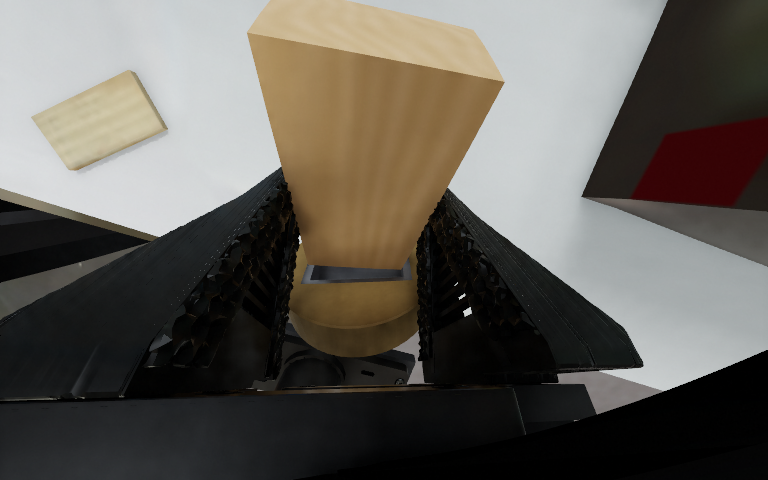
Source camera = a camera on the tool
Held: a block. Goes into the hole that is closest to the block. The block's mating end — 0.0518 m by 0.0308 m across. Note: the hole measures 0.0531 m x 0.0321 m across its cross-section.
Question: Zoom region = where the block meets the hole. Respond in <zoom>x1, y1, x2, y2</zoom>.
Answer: <zoom>160, 0, 600, 440</zoom>
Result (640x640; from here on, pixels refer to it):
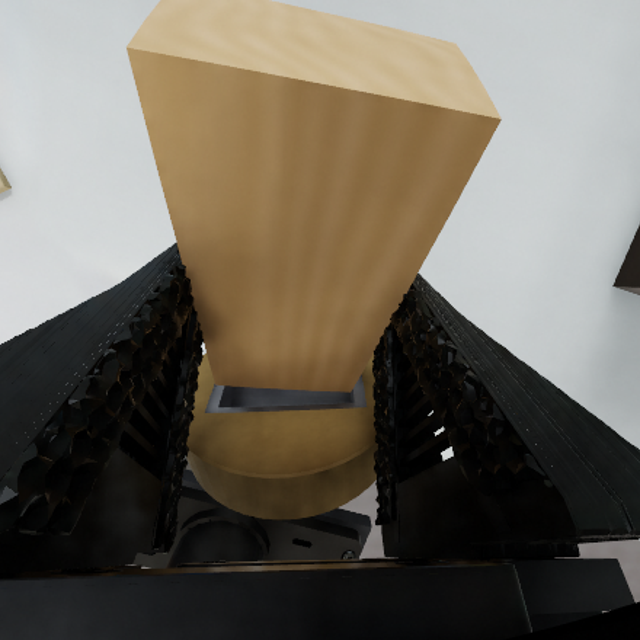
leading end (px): [286, 355]
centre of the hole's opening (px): [289, 378]
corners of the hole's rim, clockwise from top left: [233, 358], [348, 354], [355, 403], [217, 408]
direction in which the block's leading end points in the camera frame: [-0.16, 0.52, 0.84]
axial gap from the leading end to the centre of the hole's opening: 12.3 mm
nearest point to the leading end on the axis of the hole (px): [286, 355]
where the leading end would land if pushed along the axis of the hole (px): [289, 378]

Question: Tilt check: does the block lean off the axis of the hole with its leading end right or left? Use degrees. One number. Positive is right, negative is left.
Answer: -7

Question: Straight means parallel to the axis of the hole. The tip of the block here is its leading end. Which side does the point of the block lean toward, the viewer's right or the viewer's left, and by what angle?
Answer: The viewer's left, 7°

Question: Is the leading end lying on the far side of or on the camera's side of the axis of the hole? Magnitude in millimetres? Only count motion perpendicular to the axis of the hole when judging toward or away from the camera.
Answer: 0.1 mm to the far side

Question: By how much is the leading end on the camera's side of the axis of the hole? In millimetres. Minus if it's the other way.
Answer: -0.1

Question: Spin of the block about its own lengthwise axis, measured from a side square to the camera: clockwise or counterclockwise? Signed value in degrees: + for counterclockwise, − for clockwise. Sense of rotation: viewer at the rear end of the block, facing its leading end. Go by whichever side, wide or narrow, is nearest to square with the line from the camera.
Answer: +4

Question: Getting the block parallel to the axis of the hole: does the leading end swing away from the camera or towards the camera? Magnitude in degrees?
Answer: 25° towards

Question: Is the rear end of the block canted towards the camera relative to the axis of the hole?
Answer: yes
